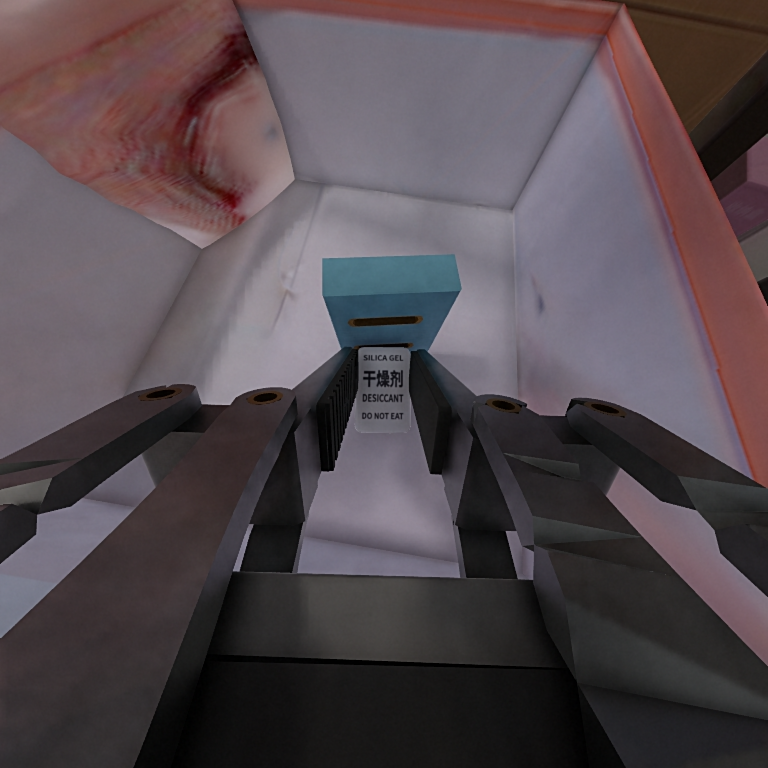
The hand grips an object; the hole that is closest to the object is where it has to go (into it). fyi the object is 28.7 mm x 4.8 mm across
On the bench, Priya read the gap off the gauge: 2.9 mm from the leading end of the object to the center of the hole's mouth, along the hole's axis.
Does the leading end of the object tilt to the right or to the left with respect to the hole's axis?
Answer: right
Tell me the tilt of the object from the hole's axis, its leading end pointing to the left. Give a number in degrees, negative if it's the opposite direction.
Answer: -5
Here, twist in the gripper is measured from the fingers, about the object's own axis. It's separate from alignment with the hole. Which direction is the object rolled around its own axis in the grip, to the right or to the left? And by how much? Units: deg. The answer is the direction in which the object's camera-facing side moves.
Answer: 1° left
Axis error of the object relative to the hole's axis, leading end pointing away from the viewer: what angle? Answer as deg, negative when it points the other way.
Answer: -8
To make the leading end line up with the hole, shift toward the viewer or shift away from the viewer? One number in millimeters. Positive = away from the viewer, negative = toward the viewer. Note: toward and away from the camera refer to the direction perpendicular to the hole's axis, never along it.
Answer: 5.9
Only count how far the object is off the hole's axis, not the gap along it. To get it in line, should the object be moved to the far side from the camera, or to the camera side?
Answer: To the far side from the camera, 5.9 mm.
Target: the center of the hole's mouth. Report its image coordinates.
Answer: [383, 346]
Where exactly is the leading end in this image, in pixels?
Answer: [383, 347]
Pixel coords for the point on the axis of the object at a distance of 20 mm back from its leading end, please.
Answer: [383, 383]
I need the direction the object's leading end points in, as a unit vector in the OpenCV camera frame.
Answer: [0.01, -0.99, 0.14]
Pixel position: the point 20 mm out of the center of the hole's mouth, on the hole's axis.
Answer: [386, 380]
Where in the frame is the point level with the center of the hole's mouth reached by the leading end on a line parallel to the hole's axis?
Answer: [383, 342]
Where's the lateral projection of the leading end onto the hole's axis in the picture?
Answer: [384, 351]
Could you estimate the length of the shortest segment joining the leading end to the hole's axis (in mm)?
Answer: 5.9
